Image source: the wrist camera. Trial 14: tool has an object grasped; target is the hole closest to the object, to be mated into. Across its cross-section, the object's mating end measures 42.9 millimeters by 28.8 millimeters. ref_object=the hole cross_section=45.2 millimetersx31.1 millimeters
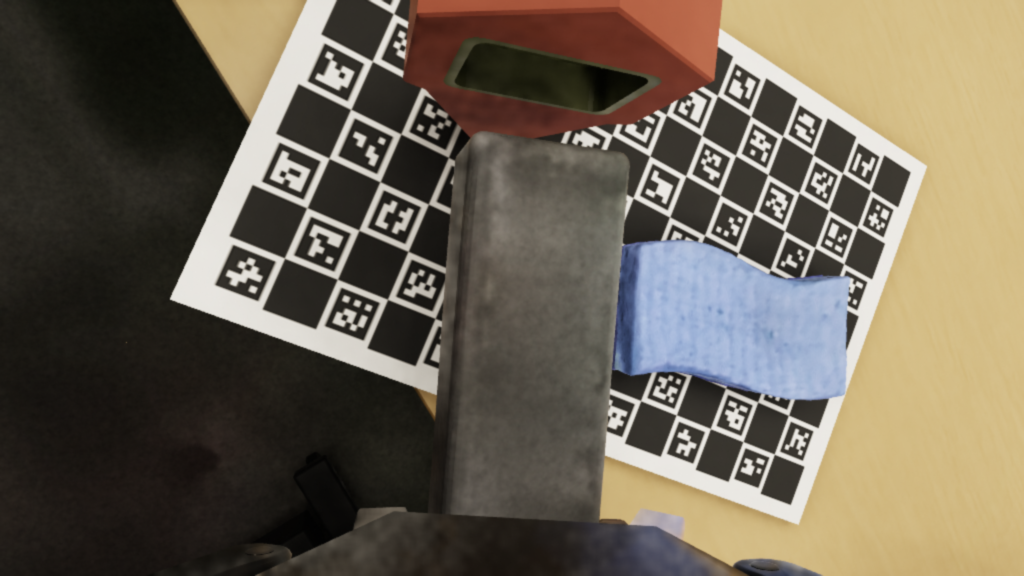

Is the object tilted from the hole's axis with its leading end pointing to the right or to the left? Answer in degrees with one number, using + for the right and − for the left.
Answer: -0.7
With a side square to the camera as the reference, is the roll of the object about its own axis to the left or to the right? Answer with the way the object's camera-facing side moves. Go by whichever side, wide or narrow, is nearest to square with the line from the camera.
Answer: right
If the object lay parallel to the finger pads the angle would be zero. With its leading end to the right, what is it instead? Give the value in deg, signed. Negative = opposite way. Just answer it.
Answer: +3.6
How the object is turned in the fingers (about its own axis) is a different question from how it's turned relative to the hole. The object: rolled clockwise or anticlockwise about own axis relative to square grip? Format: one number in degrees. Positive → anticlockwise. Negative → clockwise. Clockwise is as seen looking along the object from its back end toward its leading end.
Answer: -14.4
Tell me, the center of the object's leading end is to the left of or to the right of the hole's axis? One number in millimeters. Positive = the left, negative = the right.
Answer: +0.1
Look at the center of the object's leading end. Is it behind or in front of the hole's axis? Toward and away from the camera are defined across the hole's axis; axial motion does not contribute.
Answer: behind
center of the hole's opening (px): (546, 82)
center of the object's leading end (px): (539, 151)
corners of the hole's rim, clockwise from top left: (474, 39), (653, 79), (600, 113), (452, 84)
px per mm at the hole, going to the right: 3.8
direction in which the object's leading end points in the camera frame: [0.09, -1.00, -0.01]
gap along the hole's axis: 16.8 mm
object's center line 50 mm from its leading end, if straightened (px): (521, 333)
